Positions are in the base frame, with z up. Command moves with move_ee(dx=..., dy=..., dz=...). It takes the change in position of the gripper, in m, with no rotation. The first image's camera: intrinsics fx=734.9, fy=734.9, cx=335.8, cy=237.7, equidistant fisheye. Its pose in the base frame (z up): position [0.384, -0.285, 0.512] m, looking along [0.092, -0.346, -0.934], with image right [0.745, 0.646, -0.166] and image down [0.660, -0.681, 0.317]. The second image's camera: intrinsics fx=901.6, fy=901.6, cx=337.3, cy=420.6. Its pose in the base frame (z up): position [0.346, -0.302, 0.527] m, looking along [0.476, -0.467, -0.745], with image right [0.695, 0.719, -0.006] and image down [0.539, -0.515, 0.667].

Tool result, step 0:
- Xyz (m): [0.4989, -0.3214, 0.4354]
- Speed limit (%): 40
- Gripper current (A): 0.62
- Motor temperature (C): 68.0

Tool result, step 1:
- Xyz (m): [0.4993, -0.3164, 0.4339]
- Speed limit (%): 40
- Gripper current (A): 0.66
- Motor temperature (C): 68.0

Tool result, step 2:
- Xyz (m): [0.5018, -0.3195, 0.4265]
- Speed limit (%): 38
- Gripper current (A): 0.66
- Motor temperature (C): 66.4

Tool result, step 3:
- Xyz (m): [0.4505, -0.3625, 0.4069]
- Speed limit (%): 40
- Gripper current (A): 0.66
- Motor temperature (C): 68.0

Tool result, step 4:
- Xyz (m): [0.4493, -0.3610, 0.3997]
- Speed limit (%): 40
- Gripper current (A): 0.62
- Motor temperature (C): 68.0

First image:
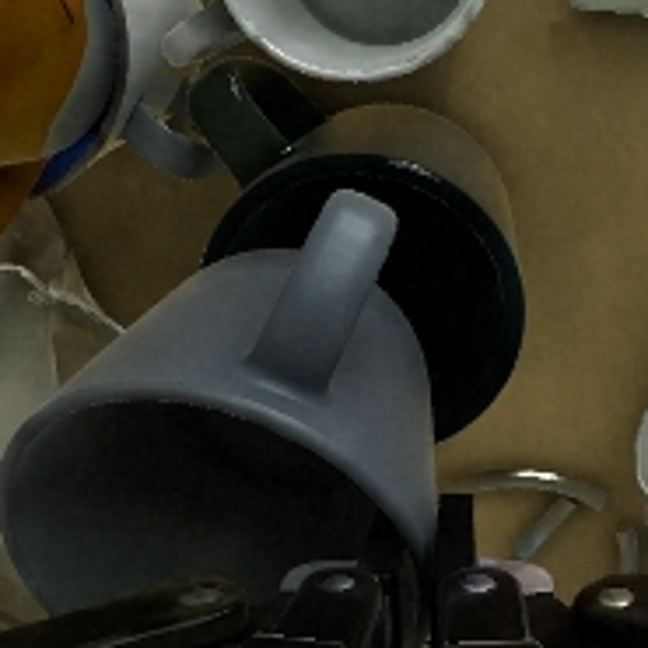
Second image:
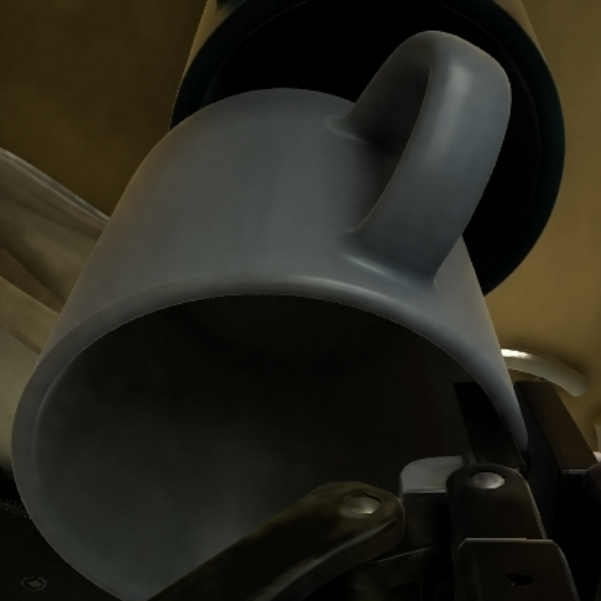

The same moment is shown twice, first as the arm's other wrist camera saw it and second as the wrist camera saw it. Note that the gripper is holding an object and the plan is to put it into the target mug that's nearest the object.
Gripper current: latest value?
0.62 A
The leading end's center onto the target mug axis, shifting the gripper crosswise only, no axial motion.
move_ee(dx=0.0042, dy=0.0213, dz=0.0000)
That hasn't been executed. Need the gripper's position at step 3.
[0.4505, -0.3625, 0.4069]
